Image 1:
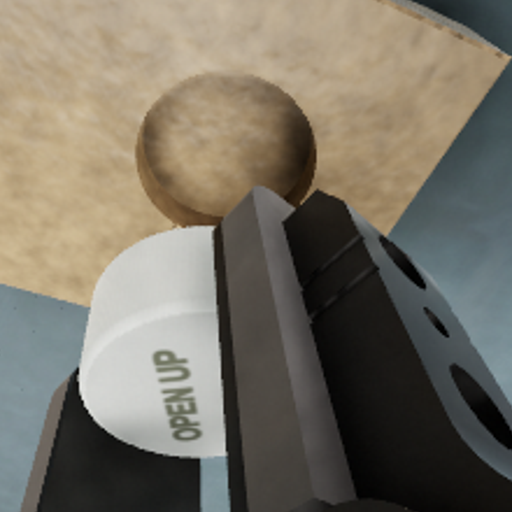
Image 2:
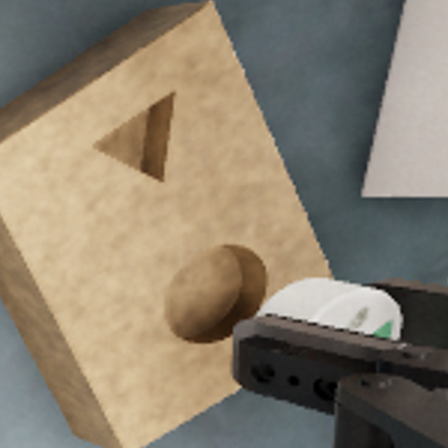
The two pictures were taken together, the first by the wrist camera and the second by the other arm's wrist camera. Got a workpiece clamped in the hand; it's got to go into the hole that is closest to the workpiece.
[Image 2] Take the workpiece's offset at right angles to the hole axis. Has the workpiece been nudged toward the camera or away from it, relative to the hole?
Toward it

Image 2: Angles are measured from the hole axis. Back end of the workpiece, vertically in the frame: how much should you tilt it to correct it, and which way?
3°, up

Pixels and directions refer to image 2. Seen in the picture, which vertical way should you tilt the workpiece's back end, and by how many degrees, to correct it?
Up, 3°

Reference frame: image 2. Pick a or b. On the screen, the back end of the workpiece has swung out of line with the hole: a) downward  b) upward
a

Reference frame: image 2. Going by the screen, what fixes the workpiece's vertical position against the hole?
Bring it higher

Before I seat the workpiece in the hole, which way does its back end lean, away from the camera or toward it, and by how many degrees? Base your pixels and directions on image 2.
Away from the camera, by 4 degrees.
